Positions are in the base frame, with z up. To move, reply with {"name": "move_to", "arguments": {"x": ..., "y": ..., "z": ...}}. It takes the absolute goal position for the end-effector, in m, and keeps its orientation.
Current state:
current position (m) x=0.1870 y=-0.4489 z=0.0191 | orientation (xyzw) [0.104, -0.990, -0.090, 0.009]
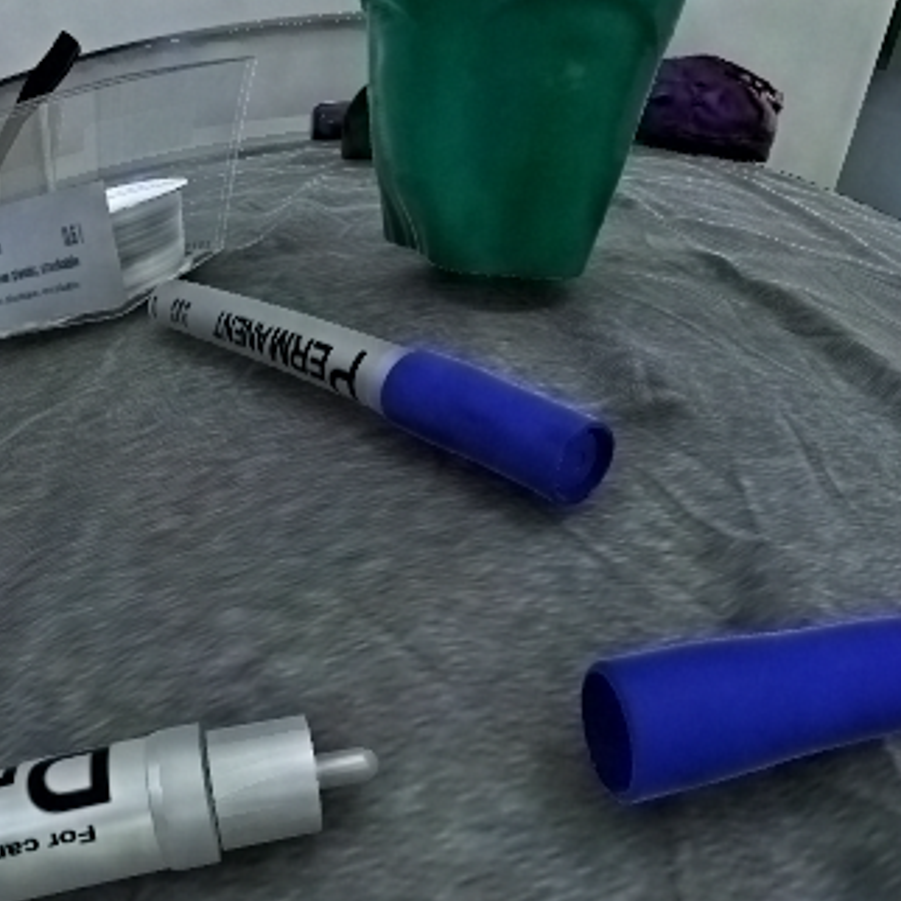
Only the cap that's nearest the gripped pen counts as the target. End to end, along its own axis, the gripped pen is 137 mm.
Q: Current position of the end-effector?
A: x=0.1870 y=-0.4489 z=0.0191
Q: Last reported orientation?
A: [0.104, -0.990, -0.090, 0.009]
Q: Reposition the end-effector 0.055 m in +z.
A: {"name": "move_to", "arguments": {"x": 0.1870, "y": -0.4489, "z": 0.0741}}
